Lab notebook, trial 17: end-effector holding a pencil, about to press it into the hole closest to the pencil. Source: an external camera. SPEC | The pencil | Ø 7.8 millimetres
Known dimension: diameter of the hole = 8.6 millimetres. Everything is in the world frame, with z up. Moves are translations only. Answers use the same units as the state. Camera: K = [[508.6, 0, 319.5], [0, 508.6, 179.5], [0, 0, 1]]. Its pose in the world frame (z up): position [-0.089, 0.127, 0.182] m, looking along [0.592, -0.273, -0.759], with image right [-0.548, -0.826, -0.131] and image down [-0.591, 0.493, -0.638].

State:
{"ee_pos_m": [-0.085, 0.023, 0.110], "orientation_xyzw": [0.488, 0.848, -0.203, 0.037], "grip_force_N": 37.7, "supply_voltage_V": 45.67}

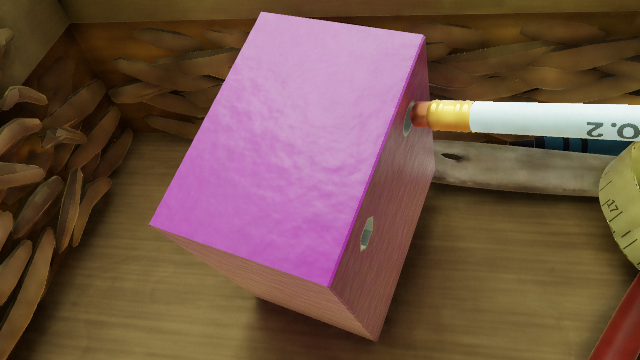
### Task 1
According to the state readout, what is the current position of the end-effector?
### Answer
[-0.085, 0.023, 0.110]
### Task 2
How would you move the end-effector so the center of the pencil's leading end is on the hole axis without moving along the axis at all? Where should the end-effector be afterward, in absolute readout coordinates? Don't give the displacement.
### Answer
[-0.084, 0.022, 0.107]
